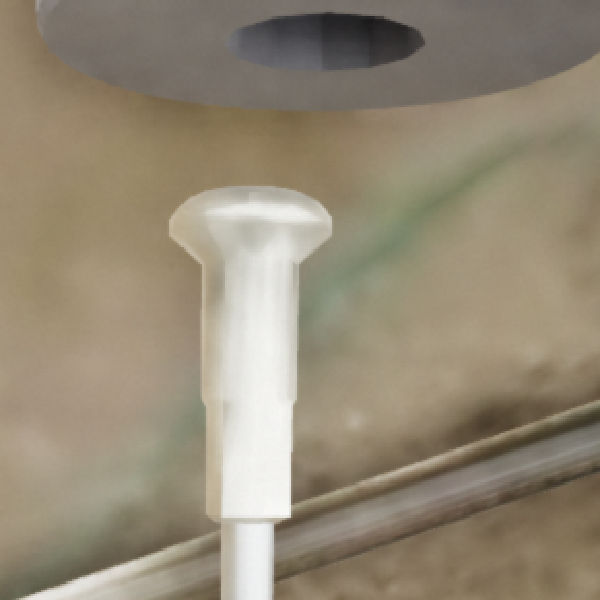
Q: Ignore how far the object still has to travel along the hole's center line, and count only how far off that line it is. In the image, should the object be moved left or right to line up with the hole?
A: Right
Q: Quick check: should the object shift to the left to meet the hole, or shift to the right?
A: It should shift to the right.
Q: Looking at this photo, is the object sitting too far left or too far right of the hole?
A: It's sitting too far left.
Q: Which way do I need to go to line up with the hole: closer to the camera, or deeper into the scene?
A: Closer to the camera.
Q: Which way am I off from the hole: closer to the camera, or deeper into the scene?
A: Deeper into the scene.
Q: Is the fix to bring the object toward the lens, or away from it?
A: Toward the lens, 3 mm.
